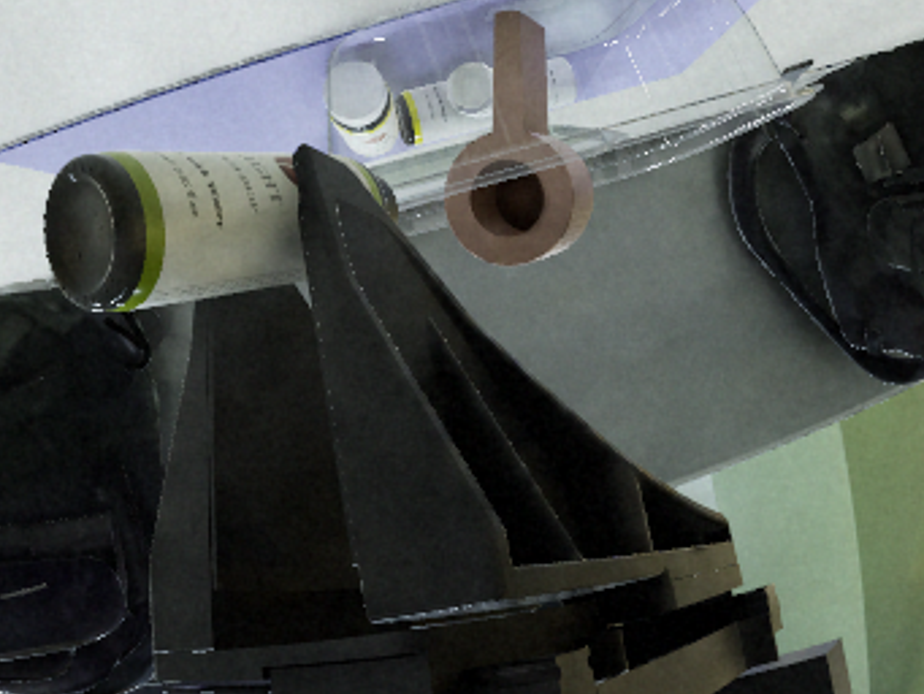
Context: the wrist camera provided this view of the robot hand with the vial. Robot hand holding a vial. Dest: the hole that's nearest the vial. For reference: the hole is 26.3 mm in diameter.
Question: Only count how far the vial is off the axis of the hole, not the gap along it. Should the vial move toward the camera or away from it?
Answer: away

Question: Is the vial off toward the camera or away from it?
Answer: toward

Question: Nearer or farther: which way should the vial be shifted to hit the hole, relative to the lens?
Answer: Farther

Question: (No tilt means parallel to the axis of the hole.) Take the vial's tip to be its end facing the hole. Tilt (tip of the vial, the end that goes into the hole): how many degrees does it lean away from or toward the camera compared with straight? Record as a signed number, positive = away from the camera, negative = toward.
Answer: -7°
